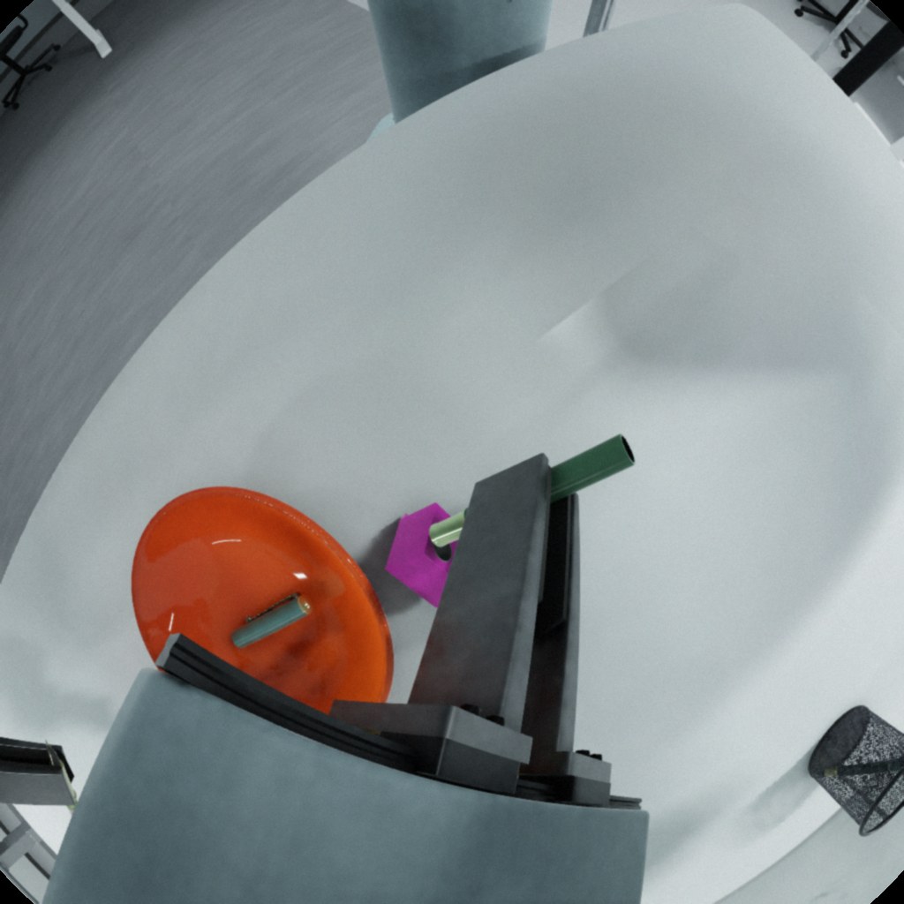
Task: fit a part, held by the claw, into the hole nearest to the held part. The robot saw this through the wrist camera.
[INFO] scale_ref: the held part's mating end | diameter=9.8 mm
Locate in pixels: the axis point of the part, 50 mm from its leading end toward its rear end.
(540, 490)

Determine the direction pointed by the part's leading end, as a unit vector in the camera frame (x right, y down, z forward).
[-0.75, 0.42, 0.51]

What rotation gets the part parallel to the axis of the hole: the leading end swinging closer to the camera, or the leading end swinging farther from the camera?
Closer

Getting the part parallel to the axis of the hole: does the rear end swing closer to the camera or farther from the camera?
Farther

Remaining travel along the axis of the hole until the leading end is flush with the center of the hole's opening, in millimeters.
5.4 mm

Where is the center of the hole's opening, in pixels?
(442, 548)

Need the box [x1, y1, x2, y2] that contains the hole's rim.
[433, 535, 451, 560]

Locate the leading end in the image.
(436, 535)

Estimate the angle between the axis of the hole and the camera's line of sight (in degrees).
55°

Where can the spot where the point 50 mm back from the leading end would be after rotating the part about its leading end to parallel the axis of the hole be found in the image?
(542, 488)

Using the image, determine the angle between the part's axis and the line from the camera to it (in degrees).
52°

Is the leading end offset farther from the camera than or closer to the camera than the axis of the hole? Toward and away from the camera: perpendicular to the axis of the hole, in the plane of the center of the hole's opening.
Closer

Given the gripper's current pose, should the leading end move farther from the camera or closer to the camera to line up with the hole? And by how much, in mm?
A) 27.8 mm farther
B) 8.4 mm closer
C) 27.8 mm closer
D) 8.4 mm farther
D

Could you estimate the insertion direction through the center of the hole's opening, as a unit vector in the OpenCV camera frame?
[-0.77, 0.43, 0.47]

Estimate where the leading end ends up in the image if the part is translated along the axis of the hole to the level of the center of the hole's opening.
(426, 540)

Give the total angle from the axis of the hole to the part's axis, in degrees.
3°
